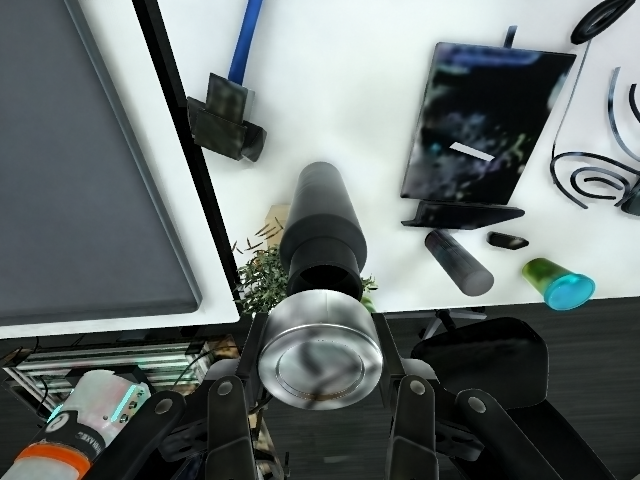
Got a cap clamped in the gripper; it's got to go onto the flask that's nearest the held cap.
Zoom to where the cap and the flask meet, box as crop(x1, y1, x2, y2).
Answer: crop(230, 240, 400, 410)
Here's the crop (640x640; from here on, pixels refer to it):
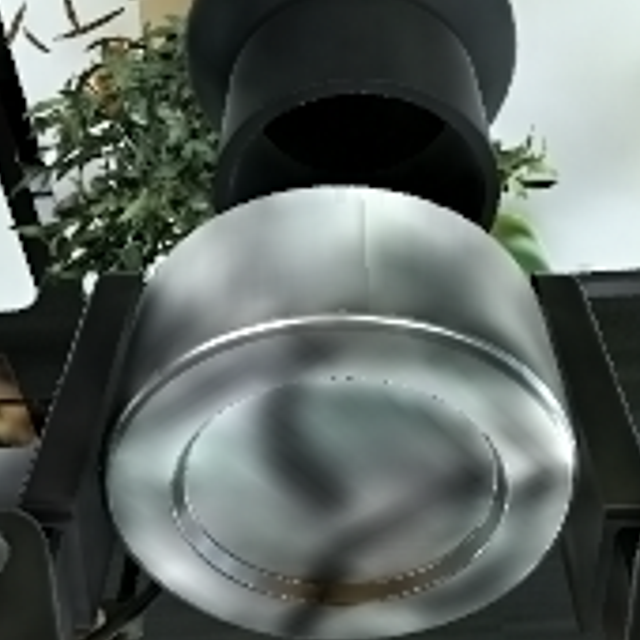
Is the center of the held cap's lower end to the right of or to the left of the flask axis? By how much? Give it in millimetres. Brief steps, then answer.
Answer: Leading end at (338, 350), flask at (356, 200)
Gap along the axis ≈ 31.2 mm
Pushed straight on, it lands at (337, 200)
Its miss has a component of 19.6 px to the left
Scale that way ≈ 5.87 px/mm
Offset = 19.6 / 5.87 = 3.3 mm
So: left, 3.3 mm
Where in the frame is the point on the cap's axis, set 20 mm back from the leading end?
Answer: (339, 480)
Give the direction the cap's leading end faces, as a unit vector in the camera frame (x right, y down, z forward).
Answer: [-0.01, -0.42, 0.91]
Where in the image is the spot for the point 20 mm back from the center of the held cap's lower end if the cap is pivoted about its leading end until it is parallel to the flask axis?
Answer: (339, 486)
